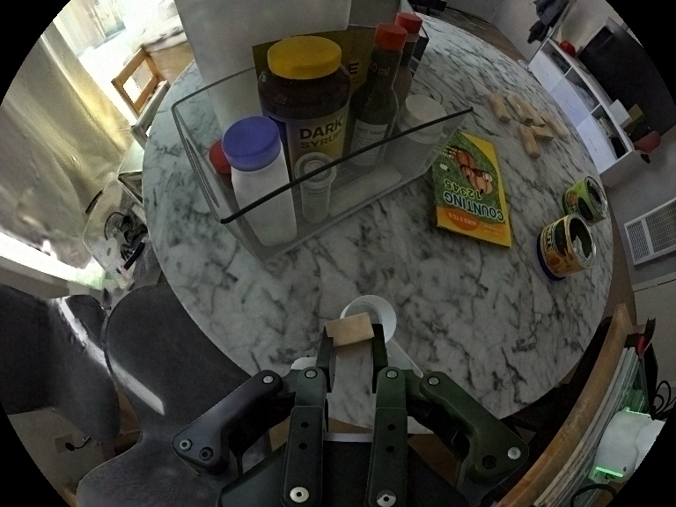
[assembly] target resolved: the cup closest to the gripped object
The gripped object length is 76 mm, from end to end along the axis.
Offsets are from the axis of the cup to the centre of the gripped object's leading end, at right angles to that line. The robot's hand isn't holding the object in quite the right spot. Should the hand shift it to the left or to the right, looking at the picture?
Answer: It should shift it to the right.
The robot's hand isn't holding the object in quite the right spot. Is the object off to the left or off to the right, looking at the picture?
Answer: It's off to the left.
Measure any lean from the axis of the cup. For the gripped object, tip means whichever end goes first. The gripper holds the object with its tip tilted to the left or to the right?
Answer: The tip is tilted to the right.
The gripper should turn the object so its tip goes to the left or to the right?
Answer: So the tip goes to the left.
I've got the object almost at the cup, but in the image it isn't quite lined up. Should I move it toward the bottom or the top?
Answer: top
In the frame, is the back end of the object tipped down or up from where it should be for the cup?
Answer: up
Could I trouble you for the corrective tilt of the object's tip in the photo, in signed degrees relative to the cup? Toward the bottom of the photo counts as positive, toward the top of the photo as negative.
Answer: -12.7°
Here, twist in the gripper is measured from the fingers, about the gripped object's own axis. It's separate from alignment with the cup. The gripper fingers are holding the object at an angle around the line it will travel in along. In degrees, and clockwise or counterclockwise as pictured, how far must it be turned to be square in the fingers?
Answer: 14.4 degrees, clockwise
